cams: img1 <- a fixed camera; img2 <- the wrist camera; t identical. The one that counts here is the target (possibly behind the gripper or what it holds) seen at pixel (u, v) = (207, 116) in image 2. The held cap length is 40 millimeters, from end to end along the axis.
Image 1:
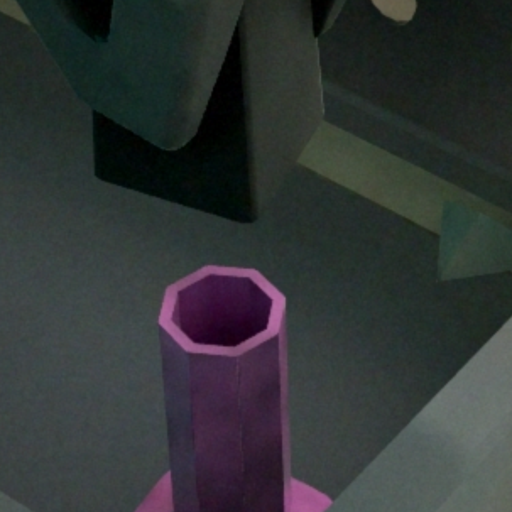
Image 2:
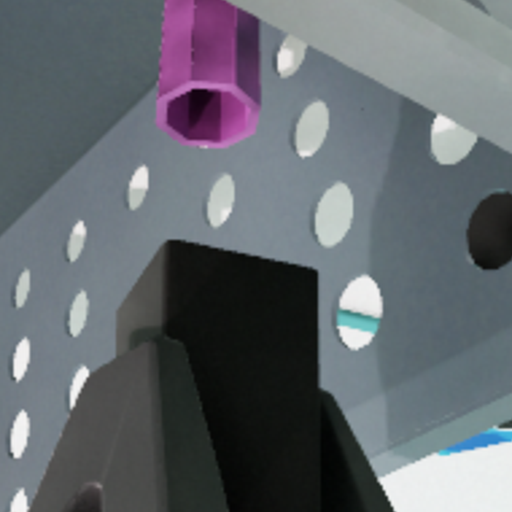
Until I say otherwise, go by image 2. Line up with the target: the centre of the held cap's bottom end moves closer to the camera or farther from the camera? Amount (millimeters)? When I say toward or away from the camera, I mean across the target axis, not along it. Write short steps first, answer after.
Image 2: leading end at [215, 294], target at [207, 116]
Image 1: leading end at [210, 143], target at [222, 309]
Let g be the gap along the axis, d the offset away from image 2's camera, and s the offset to the right in image 2
s ≈ 1.7 mm
In image 2 it looks 21.6 mm out along the axis: 0.77 g + 0.64 d = 21.6
In image 1 it looks -0.3 mm across the axis (right is positive): -0.99 d - 0.12 s = -0.3
Solving: g = 28.0 mm, d = 0.1 mm
Answer: Closer, 0.1 mm
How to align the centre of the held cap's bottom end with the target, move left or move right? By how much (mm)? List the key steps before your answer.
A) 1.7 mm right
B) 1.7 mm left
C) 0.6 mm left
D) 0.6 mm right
Leading end at [215, 294], target at [207, 116]
Gap along the axis ≈ 27.9 mm
Pushed straight on, it lands at [219, 116]
Its miss has a component of 11.9 px right
Scale that way ≈ 7.2 px/mm
Offset = 11.9 / 7.2 = 1.7 mm
Answer: B
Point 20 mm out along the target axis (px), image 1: [215, 185]
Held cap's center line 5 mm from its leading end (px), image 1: [208, 109]
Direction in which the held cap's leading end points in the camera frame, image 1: [0.02, 0.71, 0.70]
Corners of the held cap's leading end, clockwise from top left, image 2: [166, 237], [323, 270], [256, 342], [112, 316]
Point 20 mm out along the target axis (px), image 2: [203, 237]
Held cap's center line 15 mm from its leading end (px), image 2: [214, 412]
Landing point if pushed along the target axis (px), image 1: [220, 320]
